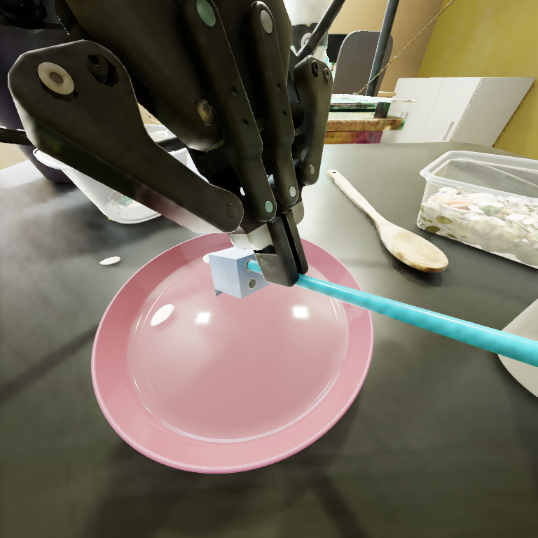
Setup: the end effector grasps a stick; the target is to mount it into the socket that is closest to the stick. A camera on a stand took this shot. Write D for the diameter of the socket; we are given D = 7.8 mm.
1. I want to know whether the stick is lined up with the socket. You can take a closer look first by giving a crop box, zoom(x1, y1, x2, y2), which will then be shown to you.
zoom(200, 210, 300, 310)
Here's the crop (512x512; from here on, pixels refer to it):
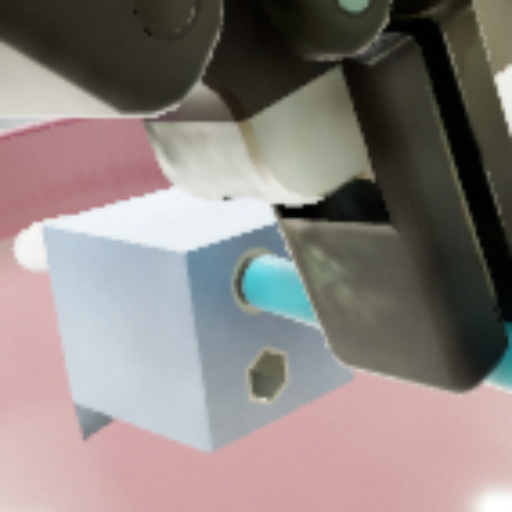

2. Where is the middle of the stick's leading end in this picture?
(259, 280)

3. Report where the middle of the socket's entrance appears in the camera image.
(256, 280)

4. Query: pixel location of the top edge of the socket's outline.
(262, 253)

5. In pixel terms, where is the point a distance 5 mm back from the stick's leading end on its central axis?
(285, 288)

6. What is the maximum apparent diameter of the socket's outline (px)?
56 px

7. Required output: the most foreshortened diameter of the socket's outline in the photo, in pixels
40 px

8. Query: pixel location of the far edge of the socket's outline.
(276, 284)

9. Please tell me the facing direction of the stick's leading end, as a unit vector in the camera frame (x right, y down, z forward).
[-0.72, -0.22, 0.66]

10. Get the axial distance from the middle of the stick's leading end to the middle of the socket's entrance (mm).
3.7 mm

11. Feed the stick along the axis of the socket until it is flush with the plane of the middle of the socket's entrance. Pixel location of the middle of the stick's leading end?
(241, 276)

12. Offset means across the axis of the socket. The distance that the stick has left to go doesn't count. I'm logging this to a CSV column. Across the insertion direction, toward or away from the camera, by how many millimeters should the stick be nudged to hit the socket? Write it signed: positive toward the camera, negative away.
-3.0

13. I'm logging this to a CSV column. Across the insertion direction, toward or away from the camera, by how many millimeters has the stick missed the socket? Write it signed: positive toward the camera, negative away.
3.0

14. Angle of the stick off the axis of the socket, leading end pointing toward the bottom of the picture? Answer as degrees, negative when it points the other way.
-4
